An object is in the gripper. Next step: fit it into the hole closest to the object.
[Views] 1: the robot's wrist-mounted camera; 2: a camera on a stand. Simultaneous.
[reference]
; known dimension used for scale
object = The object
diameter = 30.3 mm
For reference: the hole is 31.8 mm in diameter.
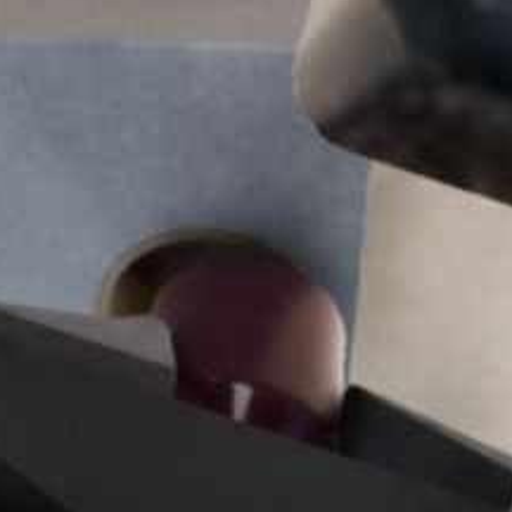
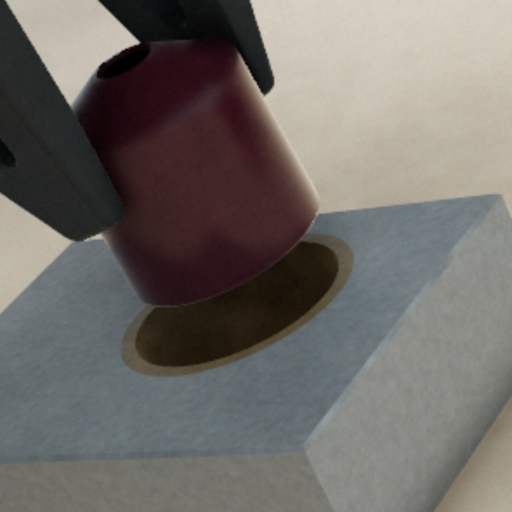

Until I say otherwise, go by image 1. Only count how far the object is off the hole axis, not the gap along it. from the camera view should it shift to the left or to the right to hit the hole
to the left
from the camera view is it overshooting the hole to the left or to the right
to the right
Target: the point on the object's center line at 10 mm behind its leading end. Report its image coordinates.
(240, 377)
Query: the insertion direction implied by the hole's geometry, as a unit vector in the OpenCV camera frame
[0.10, -0.50, 0.86]
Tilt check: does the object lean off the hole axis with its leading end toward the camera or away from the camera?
away
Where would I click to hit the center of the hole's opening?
(205, 317)
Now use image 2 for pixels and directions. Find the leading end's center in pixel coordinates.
(226, 243)
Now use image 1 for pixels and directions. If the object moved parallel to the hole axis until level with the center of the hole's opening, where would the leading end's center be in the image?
(247, 305)
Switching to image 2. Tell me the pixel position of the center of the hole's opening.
(236, 302)
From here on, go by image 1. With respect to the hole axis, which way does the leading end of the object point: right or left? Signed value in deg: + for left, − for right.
-4
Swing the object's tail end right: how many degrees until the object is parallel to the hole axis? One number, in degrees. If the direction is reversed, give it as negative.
+4
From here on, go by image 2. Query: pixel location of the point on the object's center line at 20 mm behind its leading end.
(163, 131)
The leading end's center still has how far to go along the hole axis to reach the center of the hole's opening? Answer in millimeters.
6.1 mm
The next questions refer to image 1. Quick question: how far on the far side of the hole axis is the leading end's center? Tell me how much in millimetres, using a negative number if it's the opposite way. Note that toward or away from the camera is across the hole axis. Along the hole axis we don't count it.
-3.1
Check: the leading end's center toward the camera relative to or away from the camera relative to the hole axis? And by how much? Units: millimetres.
3.1 mm toward
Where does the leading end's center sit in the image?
(246, 332)
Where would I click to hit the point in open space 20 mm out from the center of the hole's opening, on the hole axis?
(198, 410)
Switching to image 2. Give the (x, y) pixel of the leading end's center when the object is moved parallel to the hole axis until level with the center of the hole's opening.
(243, 278)
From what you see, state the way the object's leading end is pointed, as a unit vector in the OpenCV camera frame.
[0.41, 0.79, 0.45]
